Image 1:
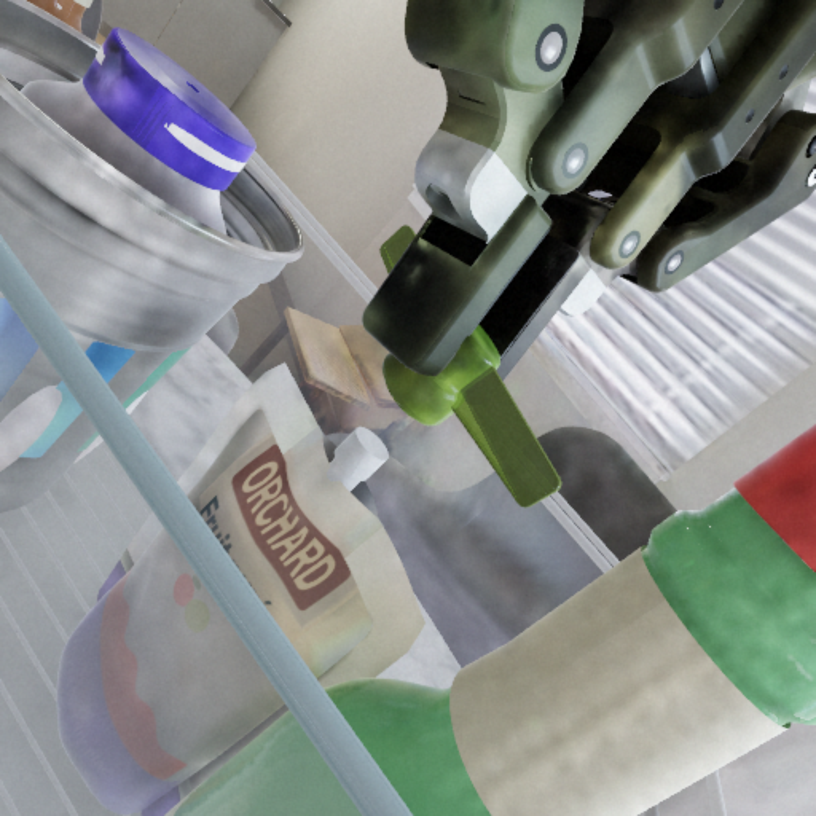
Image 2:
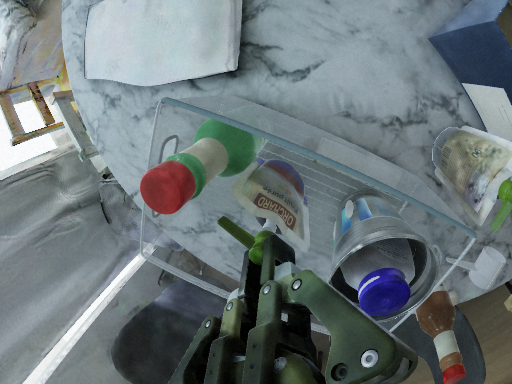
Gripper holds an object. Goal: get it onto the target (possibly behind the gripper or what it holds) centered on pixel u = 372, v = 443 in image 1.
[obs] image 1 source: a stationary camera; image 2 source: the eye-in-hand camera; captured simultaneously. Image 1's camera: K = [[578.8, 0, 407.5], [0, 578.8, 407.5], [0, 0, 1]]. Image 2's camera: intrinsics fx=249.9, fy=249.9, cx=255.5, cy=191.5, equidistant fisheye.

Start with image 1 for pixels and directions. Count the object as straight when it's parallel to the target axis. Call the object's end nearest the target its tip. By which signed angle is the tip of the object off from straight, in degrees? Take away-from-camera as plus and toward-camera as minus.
+5°

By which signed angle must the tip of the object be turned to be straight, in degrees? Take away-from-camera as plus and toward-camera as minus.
-5°

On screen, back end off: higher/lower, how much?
Lower, 7°

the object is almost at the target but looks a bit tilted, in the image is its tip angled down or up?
its tip is angled up.

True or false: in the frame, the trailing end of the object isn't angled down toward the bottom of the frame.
False

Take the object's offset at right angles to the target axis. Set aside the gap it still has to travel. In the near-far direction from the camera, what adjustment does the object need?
Move it farther from the camera.

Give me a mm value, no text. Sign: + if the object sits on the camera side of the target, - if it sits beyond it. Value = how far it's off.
3.1

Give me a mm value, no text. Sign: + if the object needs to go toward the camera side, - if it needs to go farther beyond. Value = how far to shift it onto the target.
-3.1

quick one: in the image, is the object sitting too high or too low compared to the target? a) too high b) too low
a

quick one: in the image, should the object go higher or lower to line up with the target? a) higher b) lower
b

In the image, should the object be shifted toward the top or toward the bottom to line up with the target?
Toward the bottom
